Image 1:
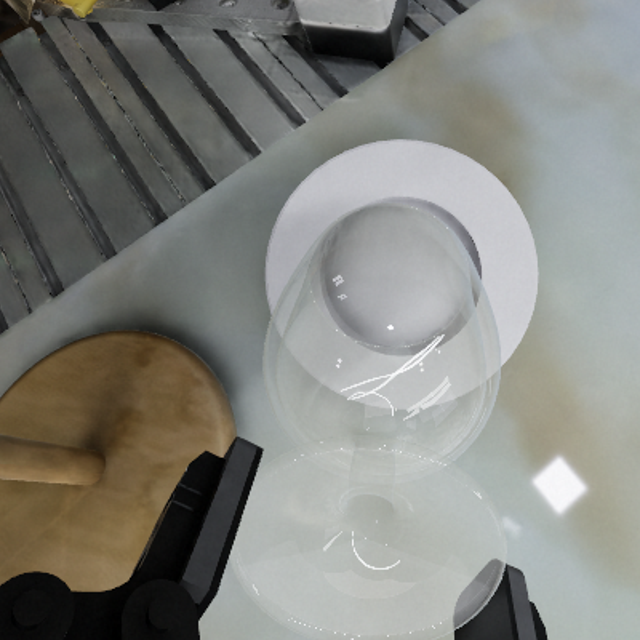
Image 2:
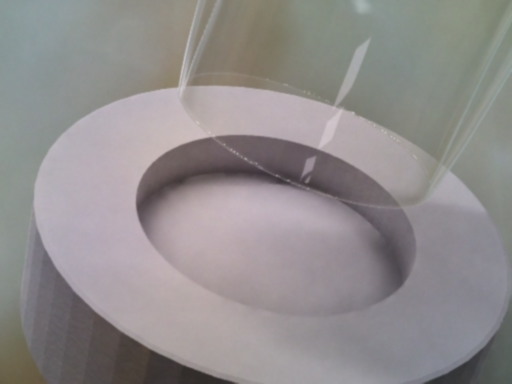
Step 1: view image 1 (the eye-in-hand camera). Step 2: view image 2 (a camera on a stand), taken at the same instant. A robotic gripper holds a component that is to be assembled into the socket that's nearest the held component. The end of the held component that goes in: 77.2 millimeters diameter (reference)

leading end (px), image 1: (389, 278)
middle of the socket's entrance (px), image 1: (400, 277)
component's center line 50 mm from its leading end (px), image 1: (384, 340)
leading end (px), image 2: (306, 137)
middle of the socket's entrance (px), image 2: (277, 218)
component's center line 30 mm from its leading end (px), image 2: (350, 35)
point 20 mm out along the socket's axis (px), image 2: (293, 161)
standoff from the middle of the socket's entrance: 0.0342 m
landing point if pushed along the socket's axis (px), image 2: (279, 235)
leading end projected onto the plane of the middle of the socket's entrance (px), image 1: (390, 264)
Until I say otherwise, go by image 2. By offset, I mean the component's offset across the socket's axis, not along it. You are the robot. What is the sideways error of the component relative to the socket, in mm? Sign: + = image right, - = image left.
+1.7 mm
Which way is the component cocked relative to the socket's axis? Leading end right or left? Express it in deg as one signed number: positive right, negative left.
-8
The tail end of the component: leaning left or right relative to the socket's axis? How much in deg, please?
right, 8 degrees
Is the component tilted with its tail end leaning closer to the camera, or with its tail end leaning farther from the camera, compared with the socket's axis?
farther
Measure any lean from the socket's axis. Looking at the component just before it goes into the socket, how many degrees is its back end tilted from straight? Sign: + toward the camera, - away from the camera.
-13°
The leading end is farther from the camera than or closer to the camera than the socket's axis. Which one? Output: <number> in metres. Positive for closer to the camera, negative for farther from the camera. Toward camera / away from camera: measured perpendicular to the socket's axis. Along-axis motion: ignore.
0.0080
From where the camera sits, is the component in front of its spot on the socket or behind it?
in front
